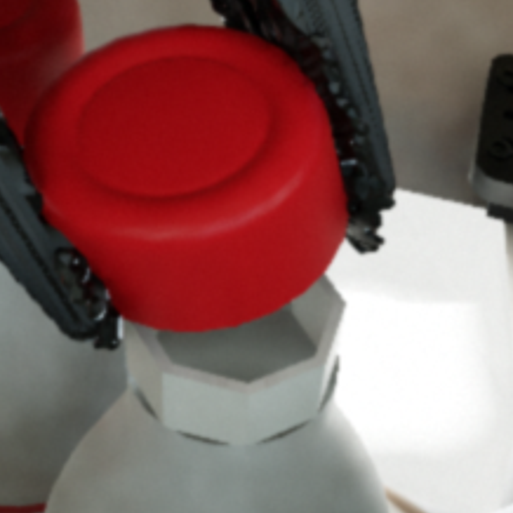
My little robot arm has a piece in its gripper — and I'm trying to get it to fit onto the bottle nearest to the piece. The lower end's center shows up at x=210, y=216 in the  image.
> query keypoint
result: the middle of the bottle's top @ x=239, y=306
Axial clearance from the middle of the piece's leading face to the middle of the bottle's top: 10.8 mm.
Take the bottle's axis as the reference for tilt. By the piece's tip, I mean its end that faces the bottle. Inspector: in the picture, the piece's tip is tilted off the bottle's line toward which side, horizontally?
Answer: Right

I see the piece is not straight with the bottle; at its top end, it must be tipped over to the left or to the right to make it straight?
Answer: It must be tipped to the right.

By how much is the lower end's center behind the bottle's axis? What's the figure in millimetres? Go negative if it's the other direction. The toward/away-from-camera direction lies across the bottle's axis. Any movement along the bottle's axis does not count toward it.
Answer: 3.5

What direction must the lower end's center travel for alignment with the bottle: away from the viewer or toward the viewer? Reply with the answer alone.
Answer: toward

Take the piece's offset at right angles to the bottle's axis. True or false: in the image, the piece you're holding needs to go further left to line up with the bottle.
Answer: False

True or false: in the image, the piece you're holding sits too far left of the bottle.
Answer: True

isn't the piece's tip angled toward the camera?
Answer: no
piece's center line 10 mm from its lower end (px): x=185, y=152
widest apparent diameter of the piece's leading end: 288 px
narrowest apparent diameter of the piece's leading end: 212 px
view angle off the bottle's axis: 38°
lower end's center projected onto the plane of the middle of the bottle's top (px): x=208, y=280
